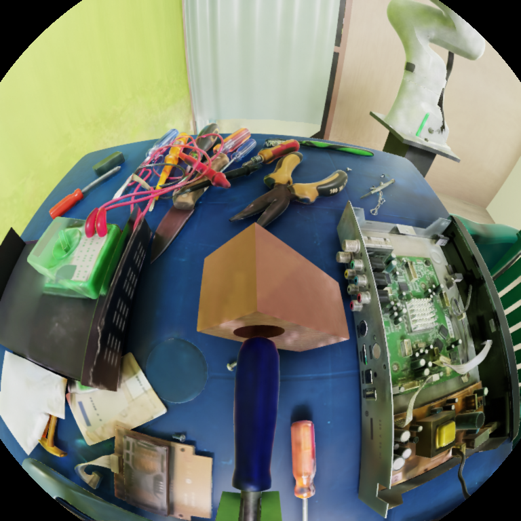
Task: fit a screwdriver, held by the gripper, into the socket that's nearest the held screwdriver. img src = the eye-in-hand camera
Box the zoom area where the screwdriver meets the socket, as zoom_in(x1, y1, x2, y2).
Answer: zoom_in(170, 290, 360, 480)
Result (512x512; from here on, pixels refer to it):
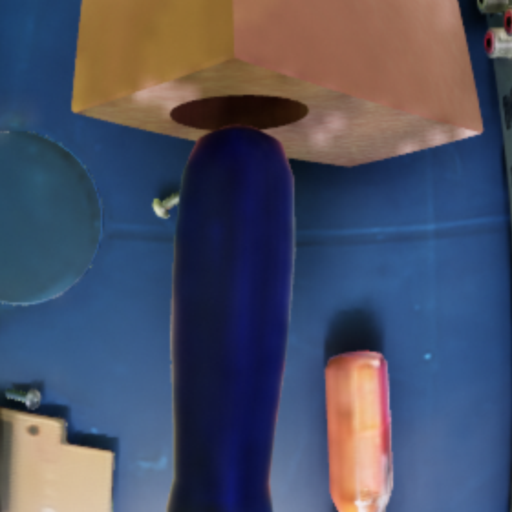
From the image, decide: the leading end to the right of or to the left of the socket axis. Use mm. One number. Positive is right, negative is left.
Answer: 0.1
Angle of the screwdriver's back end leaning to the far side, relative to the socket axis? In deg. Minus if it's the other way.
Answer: -8
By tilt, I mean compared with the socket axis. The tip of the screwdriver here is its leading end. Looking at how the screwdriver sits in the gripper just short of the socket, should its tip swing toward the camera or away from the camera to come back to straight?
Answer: Its tip should swing 8° toward the camera.
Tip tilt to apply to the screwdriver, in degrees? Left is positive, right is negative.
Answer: +4°
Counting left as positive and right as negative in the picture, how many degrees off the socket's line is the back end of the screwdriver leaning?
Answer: 4°
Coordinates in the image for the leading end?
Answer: (240, 132)
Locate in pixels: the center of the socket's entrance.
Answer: (239, 115)
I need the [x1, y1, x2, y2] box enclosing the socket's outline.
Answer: [169, 94, 309, 131]
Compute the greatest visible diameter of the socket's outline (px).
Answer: 140 px
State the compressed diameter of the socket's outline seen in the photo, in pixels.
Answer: 37 px
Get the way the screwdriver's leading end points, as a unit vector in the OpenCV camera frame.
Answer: [0.04, -0.74, 0.68]
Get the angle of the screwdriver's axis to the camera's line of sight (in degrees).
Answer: 68 degrees
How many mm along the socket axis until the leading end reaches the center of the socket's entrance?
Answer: 2.4 mm
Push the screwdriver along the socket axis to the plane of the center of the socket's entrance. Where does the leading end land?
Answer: (239, 119)
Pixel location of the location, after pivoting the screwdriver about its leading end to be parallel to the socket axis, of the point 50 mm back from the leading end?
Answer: (250, 413)
